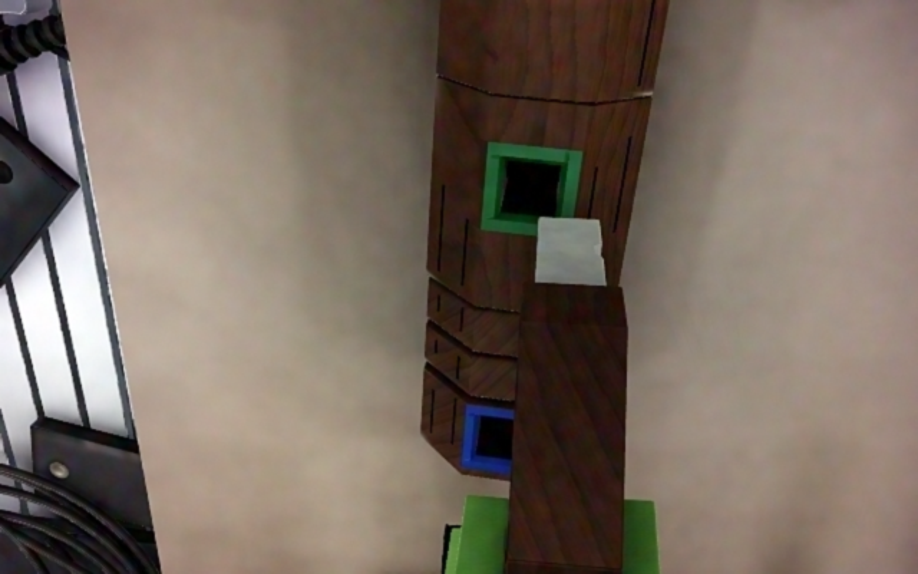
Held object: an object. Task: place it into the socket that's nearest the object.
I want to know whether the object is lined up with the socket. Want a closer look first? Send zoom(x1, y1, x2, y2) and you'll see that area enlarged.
zoom(430, 90, 680, 340)
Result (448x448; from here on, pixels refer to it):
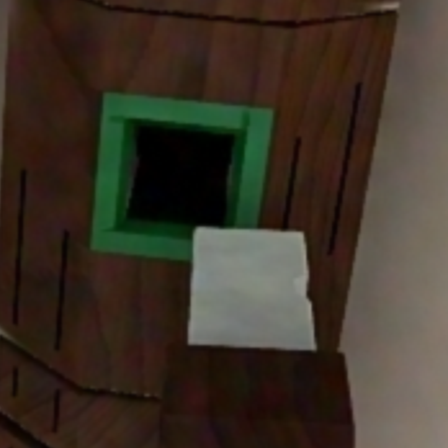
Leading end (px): [245, 263]
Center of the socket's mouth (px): [179, 181]
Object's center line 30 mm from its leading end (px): [247, 405]
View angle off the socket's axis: 19°
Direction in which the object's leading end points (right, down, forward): [0.11, -0.51, 0.85]
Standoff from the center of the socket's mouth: 18 mm
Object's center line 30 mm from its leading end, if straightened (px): [243, 382]
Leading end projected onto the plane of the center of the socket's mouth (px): [246, 210]

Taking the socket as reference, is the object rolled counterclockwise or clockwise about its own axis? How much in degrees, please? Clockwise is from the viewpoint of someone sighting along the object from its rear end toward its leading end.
Counterclockwise, 4°

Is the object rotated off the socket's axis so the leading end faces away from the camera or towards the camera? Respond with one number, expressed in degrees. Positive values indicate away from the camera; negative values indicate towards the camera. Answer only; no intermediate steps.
-5

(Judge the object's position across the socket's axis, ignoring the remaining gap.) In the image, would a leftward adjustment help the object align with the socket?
Yes

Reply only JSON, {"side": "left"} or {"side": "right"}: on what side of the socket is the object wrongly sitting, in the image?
{"side": "right"}

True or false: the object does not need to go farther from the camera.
True

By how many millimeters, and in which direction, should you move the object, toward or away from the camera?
3 mm toward the camera
